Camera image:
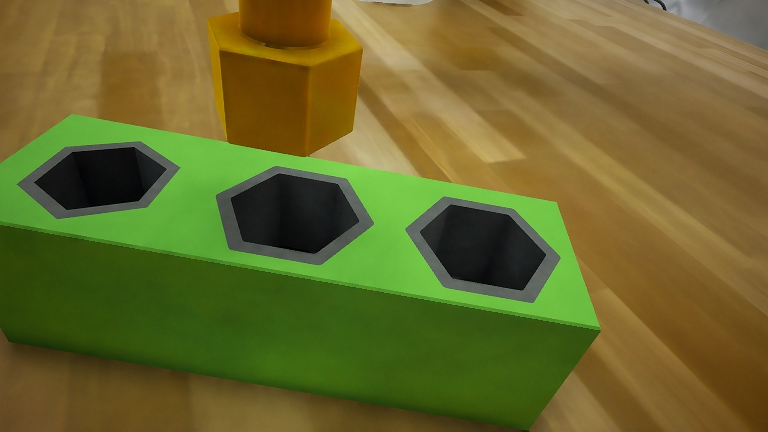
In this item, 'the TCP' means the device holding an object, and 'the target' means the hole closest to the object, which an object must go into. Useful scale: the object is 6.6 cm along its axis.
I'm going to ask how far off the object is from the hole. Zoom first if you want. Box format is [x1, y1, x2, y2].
[70, 0, 420, 350]
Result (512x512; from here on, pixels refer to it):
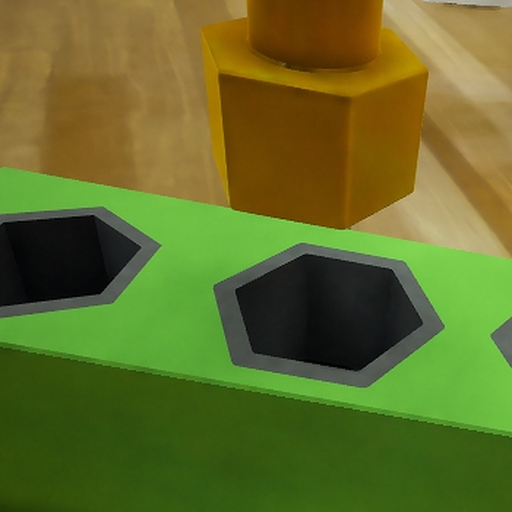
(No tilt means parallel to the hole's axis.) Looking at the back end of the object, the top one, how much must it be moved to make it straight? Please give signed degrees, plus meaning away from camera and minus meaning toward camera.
+2°
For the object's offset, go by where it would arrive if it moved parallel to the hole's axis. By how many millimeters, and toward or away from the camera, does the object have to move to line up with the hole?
2.0 mm toward the camera.
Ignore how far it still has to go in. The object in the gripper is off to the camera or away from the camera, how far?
Away from the camera, 2.0 mm.
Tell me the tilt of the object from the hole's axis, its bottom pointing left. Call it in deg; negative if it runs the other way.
0
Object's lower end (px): (313, 174)
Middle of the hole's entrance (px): (329, 306)
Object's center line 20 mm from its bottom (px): (315, 30)
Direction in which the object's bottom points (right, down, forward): [-0.15, 0.74, 0.65]
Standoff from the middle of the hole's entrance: 22.4 mm
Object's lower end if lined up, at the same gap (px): (334, 182)
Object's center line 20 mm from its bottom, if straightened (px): (316, 28)
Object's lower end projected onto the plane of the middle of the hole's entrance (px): (311, 298)
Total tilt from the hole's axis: 2°
